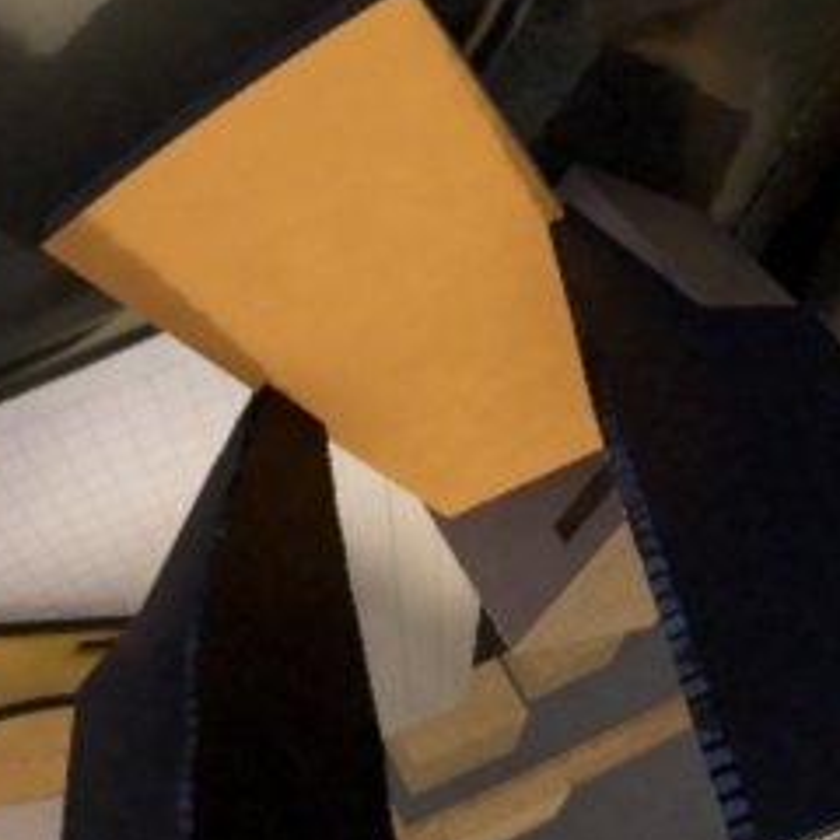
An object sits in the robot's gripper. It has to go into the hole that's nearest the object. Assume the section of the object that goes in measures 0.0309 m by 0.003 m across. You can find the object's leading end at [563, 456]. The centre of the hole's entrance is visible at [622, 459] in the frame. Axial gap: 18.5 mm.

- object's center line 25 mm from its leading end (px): [460, 354]
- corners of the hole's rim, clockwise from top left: [684, 363], [700, 382], [565, 545], [552, 526]
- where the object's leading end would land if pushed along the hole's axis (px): [657, 458]
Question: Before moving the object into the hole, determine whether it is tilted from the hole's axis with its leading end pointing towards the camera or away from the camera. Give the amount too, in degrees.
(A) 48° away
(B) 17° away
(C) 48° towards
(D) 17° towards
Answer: B
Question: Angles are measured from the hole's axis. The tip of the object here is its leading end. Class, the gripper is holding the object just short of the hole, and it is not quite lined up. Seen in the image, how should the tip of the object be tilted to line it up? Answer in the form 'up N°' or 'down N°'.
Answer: up 22°
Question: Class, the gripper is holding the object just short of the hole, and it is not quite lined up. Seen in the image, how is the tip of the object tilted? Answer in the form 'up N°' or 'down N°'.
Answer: down 22°
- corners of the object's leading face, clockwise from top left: [448, 500], [677, 388], [686, 409], [454, 521]
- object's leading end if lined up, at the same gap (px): [526, 457]
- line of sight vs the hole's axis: 38°
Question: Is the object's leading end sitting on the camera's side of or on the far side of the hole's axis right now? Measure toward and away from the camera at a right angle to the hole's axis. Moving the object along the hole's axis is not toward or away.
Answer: camera's side
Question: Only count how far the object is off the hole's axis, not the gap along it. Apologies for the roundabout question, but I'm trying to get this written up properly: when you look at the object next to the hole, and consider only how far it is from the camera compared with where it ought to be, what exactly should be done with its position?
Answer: Move it farther from the camera
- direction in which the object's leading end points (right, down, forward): [0.38, 0.37, 0.85]
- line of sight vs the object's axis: 33°
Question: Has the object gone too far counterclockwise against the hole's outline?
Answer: No
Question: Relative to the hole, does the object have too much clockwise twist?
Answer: Yes.
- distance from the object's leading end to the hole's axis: 5.9 mm
